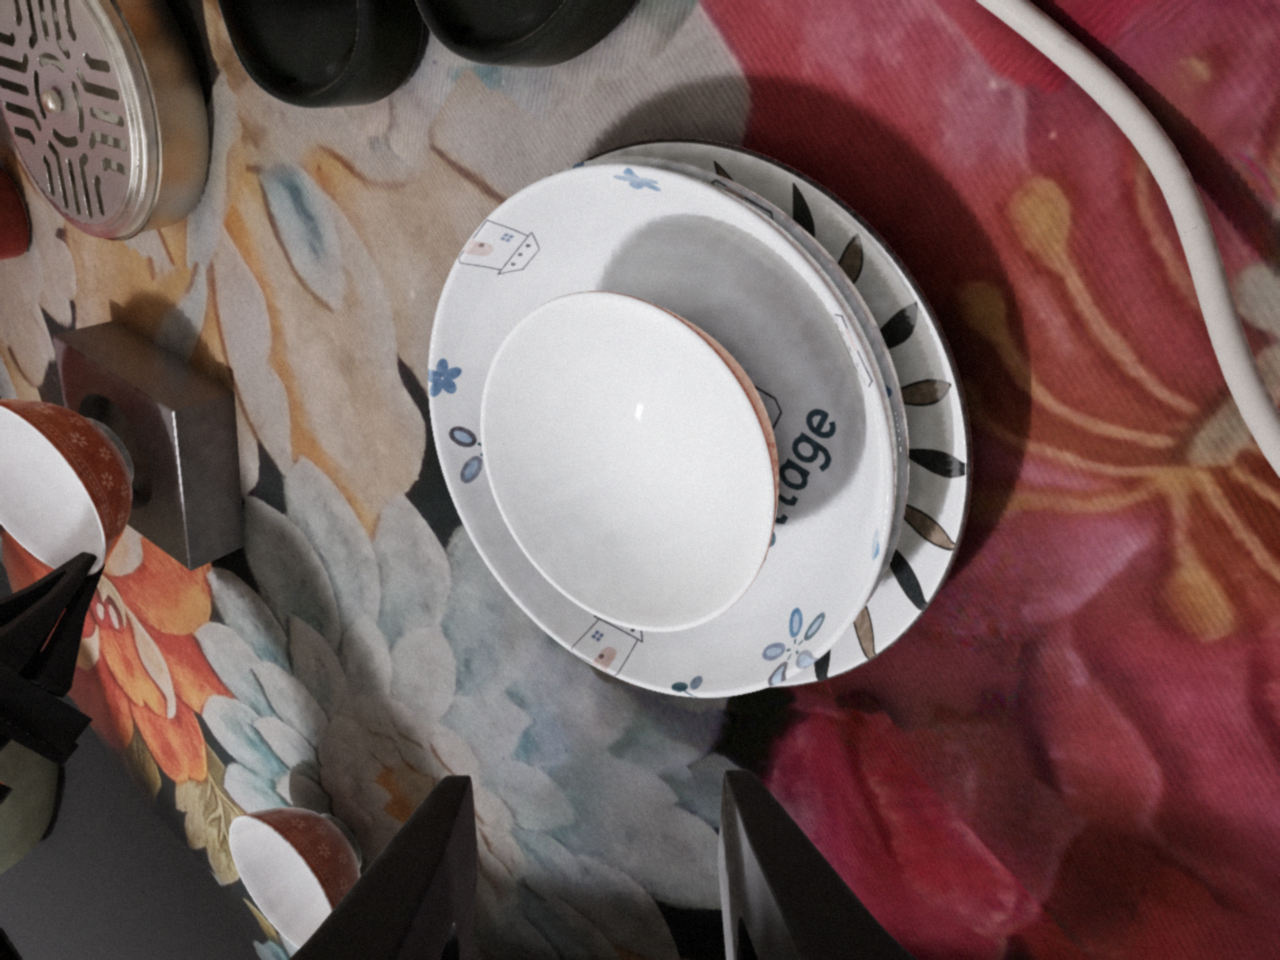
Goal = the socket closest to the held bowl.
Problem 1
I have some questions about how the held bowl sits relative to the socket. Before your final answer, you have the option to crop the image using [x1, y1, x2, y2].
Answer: [0, 360, 220, 580]
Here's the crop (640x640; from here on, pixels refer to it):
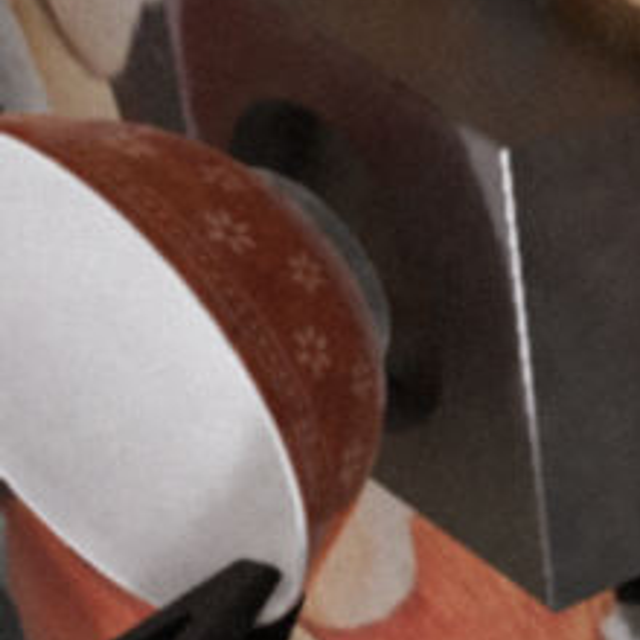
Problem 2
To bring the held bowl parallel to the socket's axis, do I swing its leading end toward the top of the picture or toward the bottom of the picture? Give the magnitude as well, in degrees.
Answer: down, 9°
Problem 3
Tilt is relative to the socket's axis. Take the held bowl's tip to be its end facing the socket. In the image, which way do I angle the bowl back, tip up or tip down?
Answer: Tip down
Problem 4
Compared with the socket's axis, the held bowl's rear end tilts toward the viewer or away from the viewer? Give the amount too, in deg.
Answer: toward, 5°
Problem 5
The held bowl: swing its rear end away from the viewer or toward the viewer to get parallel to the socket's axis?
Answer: away
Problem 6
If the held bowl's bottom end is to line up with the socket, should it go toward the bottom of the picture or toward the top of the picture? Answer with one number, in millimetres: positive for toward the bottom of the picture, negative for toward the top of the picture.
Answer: 1.9
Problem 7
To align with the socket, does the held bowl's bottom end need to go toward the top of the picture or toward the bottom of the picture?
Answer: down
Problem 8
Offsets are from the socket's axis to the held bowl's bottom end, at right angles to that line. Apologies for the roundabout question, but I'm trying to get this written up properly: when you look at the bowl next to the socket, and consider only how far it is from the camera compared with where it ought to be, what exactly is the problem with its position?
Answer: It's too close to the camera
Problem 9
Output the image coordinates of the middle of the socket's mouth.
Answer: [333, 269]
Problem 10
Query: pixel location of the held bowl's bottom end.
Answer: [306, 268]
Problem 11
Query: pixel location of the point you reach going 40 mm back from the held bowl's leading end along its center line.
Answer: [127, 363]
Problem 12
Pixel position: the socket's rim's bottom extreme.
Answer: [408, 434]
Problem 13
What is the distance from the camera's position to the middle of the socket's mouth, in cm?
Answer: 65.5 cm
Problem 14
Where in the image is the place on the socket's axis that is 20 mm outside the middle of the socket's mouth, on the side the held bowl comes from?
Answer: [236, 302]
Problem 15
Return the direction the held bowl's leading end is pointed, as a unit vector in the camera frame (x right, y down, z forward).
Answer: [0.44, -0.48, 0.76]
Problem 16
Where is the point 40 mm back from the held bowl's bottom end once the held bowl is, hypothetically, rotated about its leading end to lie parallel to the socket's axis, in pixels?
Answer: [103, 337]
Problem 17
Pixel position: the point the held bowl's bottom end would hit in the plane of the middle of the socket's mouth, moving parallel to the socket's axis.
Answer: [337, 258]
